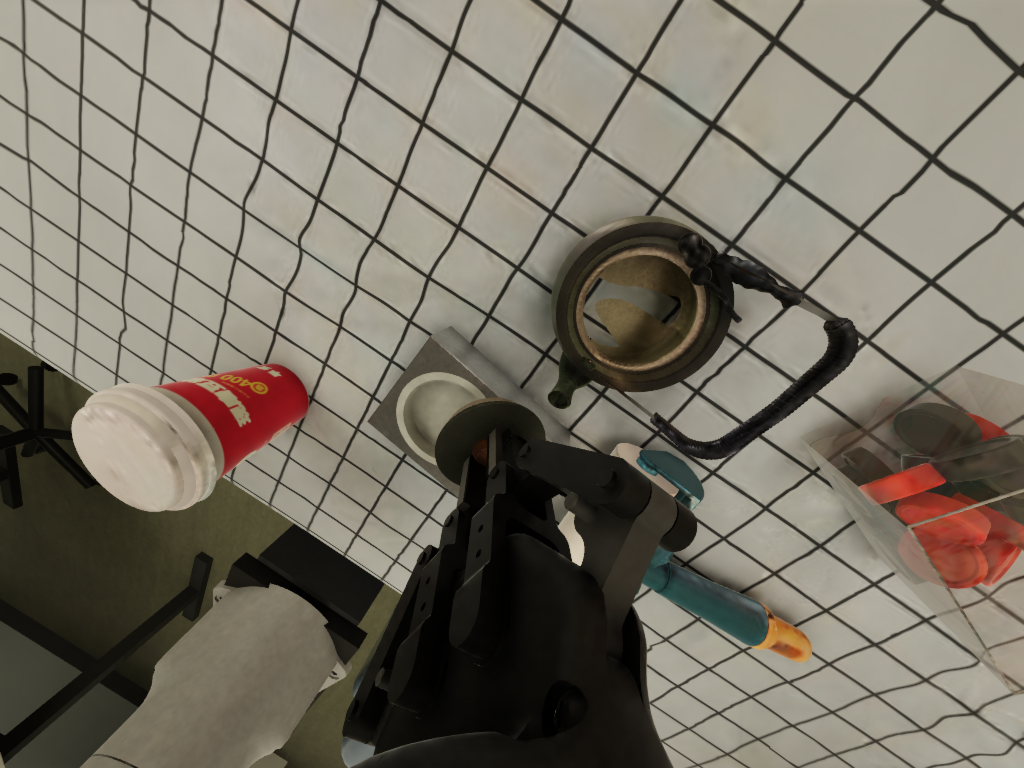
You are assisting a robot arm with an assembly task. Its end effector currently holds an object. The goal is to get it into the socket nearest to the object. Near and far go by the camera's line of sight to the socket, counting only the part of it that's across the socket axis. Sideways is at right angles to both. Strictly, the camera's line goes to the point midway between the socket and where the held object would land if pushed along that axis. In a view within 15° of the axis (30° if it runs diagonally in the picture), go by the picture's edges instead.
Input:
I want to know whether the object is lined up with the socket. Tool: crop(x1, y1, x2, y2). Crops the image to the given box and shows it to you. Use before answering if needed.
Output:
crop(310, 290, 610, 590)
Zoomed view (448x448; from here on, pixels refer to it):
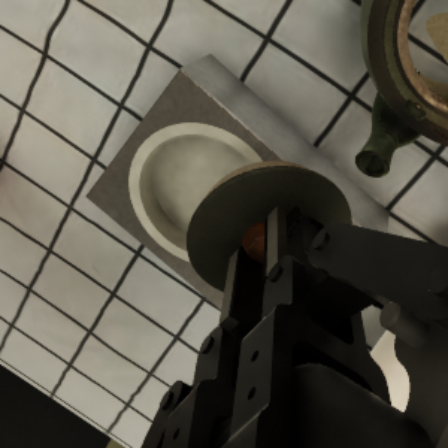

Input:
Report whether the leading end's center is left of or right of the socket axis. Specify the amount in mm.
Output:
26.2 mm right

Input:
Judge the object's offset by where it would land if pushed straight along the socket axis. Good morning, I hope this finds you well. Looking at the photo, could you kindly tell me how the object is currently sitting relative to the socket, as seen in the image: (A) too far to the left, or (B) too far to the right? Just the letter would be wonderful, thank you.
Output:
B

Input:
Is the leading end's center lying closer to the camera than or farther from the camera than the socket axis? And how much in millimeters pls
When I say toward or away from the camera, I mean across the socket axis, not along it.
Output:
30.2 mm closer

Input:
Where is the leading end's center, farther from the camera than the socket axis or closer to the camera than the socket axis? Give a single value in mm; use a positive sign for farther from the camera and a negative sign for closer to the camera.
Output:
-30.2

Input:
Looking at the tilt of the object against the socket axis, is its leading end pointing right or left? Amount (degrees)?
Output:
26.2° left

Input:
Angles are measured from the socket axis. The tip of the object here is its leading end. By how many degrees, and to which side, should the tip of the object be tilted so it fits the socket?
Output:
26.2° to the right
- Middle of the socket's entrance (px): (201, 198)
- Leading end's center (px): (266, 216)
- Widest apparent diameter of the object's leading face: 137 px
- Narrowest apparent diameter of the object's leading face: 105 px
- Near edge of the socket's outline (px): (235, 149)
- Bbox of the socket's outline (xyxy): [139, 134, 267, 257]
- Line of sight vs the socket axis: 35.4°
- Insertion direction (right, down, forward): [0.21, -0.34, 0.92]
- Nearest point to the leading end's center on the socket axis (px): (175, 228)
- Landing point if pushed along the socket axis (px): (284, 186)
